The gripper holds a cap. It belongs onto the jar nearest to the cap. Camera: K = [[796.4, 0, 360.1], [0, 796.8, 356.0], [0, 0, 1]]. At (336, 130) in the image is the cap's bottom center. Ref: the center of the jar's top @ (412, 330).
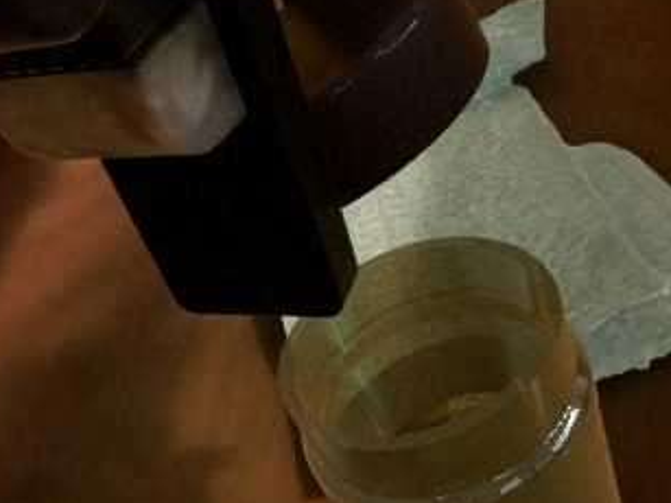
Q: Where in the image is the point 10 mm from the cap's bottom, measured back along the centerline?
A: (295, 64)

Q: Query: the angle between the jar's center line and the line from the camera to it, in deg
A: 50

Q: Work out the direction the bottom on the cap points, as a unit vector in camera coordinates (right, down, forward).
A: [0.50, 0.66, 0.56]

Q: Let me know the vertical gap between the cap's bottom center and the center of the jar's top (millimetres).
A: 20.5

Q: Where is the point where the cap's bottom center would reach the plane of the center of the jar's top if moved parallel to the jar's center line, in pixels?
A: (384, 250)

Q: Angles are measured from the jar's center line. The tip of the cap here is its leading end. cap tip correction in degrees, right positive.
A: -10

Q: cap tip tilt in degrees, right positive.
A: 10

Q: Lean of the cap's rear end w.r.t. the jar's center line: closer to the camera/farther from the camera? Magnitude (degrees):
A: 5° farther

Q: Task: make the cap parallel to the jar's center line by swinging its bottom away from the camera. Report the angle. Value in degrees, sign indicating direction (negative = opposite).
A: +5

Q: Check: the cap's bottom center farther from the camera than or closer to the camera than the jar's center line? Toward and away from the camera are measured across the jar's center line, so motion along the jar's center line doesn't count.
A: farther
